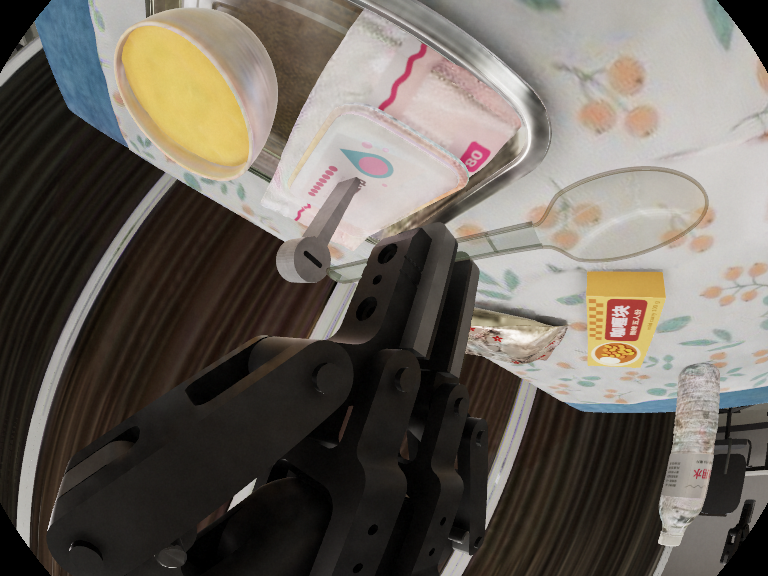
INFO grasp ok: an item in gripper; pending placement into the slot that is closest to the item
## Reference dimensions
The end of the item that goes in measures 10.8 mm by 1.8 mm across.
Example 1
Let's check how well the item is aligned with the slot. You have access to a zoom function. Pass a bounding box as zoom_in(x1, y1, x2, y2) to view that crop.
zoom_in(280, 230, 380, 330)
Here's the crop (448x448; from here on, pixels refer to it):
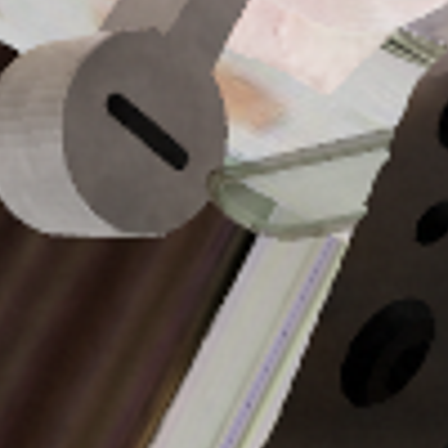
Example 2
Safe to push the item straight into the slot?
No. Tilt the item's rear end 8° toward the bottom of the picture and 2° to the far side, pivoting on its leading end. Move the item 7.8 mm toward the top of the picture and 4.6 mm to the near side. Then push it straight in.
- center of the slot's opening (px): [148, 131]
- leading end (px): [227, 211]
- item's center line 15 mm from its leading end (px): [327, 187]
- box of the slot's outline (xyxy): [102, 87, 192, 175]
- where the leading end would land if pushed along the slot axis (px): [187, 210]
